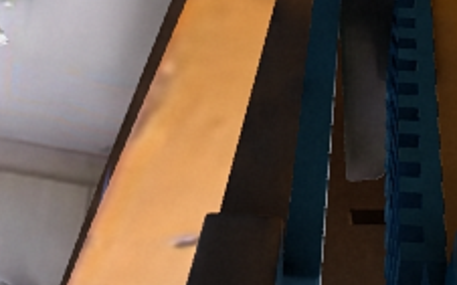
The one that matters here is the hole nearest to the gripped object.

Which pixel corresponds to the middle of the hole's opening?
(377, 217)
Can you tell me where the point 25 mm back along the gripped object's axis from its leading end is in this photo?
(373, 25)
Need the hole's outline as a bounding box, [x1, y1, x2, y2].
[348, 209, 406, 225]
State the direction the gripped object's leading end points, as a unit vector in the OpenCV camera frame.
[-0.07, 0.79, 0.61]
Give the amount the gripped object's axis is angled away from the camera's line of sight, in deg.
49°
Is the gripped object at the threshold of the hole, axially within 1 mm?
no
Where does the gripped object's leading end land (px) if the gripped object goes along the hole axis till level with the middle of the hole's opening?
(372, 234)
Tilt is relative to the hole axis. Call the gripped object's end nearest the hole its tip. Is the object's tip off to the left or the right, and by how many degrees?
The left, 8°
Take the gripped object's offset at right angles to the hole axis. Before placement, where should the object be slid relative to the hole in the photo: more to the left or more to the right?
It should be slid more to the right.
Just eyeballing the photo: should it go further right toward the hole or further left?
It should go further right.
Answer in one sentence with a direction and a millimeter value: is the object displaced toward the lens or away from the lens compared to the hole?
It is displaced 2.8 mm toward the lens.
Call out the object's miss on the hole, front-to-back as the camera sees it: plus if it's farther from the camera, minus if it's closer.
-2.8 mm
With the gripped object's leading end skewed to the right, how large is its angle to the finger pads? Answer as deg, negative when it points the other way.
+2
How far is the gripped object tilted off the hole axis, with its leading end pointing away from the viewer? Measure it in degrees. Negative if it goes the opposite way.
-25
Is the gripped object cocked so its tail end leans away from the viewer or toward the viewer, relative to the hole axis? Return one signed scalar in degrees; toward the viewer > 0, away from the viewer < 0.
-25
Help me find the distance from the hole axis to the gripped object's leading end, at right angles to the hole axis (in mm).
3.0 mm
